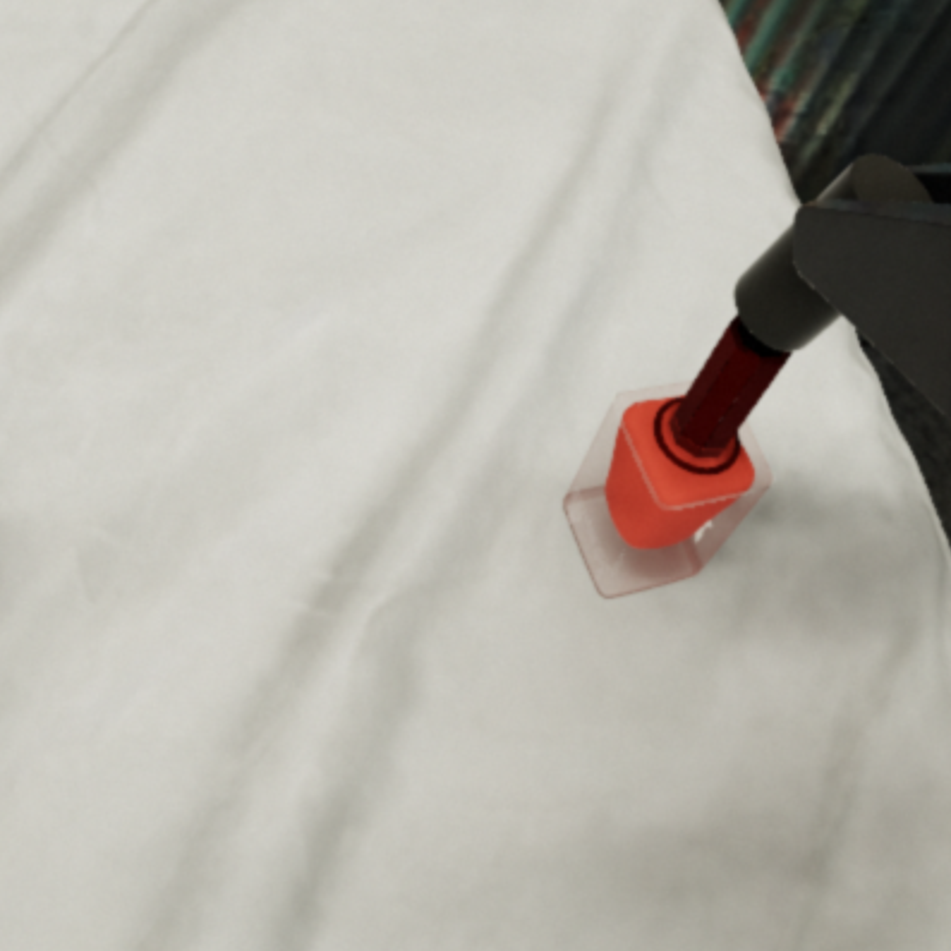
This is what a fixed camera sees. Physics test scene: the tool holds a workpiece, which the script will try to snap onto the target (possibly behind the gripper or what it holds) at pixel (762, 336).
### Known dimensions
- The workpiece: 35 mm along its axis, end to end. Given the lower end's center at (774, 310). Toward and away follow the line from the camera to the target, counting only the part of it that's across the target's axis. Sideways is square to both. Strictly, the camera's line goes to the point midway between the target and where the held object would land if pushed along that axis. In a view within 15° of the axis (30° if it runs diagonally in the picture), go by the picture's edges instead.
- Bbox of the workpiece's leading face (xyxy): [732, 269, 814, 352]
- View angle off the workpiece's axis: 48°
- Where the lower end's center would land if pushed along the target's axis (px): (766, 322)
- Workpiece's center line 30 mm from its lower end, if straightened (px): (854, 191)
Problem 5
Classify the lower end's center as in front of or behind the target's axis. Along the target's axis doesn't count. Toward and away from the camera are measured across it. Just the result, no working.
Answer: Behind
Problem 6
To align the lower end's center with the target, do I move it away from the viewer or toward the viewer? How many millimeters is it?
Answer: Toward, 3 mm
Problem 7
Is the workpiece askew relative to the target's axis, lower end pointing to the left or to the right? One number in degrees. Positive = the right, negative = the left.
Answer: -10
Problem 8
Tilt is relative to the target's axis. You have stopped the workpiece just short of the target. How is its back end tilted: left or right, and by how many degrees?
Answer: Right, 10°
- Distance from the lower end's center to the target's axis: 4 mm
